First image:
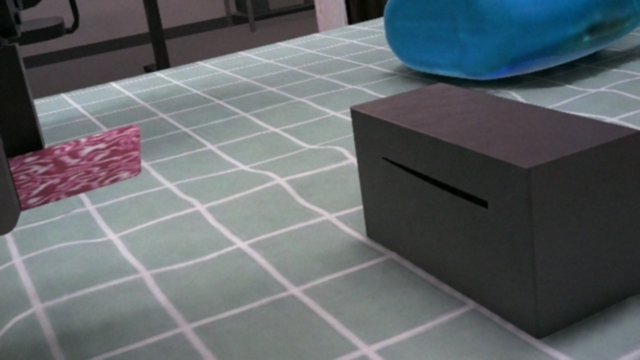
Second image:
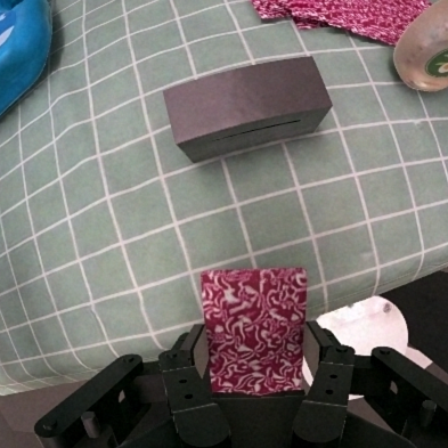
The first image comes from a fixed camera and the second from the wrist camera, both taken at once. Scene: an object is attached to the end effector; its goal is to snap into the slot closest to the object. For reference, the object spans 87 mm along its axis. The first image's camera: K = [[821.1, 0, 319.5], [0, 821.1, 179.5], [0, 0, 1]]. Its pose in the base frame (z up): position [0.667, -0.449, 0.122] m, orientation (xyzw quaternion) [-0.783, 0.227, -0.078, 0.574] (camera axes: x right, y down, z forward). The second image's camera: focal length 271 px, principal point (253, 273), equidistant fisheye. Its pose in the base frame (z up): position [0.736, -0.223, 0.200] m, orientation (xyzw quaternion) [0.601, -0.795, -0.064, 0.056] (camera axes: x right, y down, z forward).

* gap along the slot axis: 80.4 mm
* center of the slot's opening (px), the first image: (429, 180)
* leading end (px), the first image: (140, 146)
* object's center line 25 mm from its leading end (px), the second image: (255, 313)
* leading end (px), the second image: (253, 268)
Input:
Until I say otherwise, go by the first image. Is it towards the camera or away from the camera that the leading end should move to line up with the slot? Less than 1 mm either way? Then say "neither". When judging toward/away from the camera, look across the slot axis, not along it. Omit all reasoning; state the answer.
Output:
towards
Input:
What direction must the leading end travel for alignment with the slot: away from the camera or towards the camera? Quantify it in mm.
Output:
14.7 mm towards
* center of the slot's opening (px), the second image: (256, 129)
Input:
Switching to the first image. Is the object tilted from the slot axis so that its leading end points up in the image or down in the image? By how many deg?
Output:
0°
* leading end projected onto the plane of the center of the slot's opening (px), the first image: (379, 84)
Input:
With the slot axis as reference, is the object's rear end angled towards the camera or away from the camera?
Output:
away
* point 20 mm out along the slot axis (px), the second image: (265, 158)
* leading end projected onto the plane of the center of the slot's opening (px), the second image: (212, 124)
